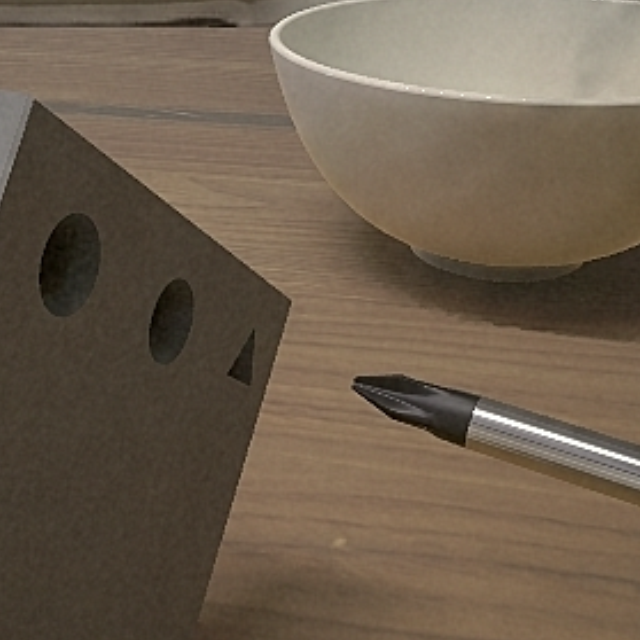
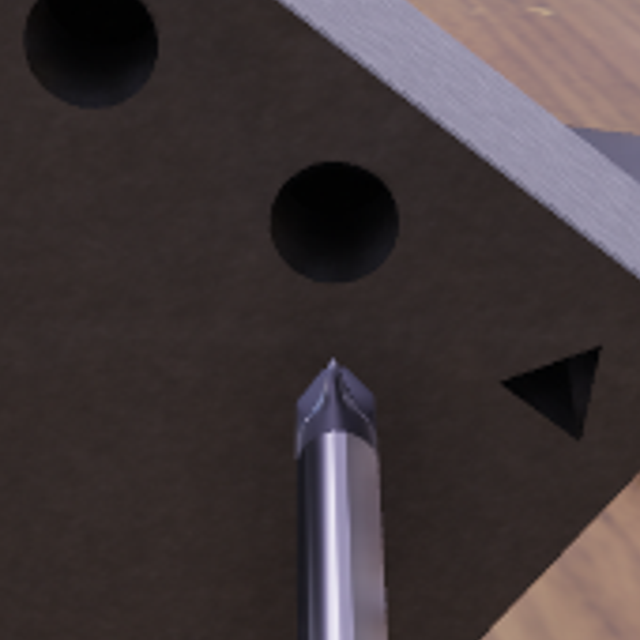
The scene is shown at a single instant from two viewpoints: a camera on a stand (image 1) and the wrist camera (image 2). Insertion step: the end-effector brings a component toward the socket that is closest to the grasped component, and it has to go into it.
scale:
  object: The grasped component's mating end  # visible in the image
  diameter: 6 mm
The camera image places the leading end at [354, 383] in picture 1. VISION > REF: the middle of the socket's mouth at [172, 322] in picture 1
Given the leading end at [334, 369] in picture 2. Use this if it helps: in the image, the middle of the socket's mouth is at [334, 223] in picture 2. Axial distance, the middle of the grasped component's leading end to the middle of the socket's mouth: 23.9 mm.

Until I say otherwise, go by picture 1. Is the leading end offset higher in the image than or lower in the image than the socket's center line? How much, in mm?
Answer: 1.9 mm lower
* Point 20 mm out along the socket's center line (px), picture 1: [322, 358]
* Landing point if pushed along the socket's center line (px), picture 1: [172, 338]

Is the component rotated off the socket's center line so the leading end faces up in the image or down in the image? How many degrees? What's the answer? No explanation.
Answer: 3.9° up

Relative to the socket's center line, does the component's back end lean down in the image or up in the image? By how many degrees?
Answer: 3.9° down

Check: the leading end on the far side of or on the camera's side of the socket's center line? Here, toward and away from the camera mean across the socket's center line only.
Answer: Far side

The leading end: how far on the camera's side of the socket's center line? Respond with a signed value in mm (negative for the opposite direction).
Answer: -1.3

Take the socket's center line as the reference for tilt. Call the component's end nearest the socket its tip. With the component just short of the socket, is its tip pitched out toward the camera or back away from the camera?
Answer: Out toward the camera

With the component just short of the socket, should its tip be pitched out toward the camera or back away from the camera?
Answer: Back away from the camera
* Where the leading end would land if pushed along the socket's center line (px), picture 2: [335, 248]
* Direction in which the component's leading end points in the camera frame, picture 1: [-0.87, -0.29, 0.41]
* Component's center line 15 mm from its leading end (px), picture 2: [337, 474]
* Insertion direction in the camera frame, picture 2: [0.01, -0.54, 0.84]
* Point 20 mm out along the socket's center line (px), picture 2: [333, 321]
